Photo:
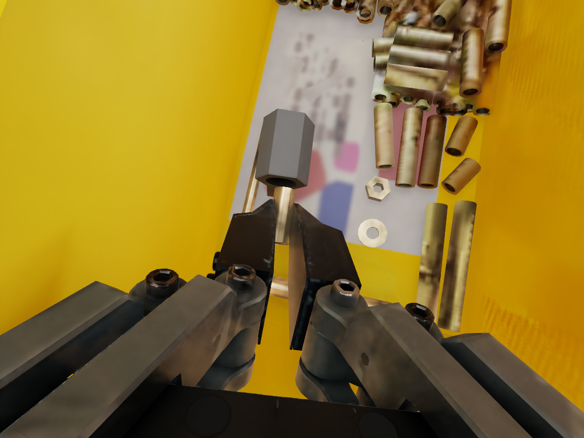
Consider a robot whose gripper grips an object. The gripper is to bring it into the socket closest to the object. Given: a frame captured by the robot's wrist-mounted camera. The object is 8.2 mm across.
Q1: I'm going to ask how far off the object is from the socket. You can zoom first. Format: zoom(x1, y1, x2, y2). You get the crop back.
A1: zoom(230, 140, 350, 260)
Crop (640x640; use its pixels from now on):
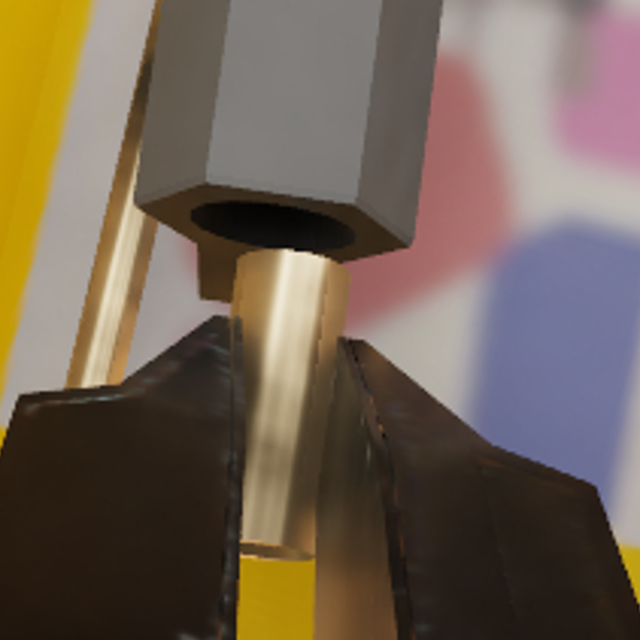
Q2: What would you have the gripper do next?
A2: Swing the object's rear end 4° away from the viewer, pivoting on its leading end. Shift the object 1.9 mm to the left. Then slide it straight in.
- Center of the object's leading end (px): (294, 269)
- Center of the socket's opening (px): (273, 227)
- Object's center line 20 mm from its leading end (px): (257, 540)
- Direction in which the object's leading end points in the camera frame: [0.12, -0.97, 0.23]
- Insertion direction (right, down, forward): [0.13, -0.98, 0.16]
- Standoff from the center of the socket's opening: 3.0 mm
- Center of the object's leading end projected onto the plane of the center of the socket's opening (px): (299, 230)
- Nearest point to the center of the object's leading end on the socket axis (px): (267, 266)
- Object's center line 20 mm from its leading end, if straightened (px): (257, 542)
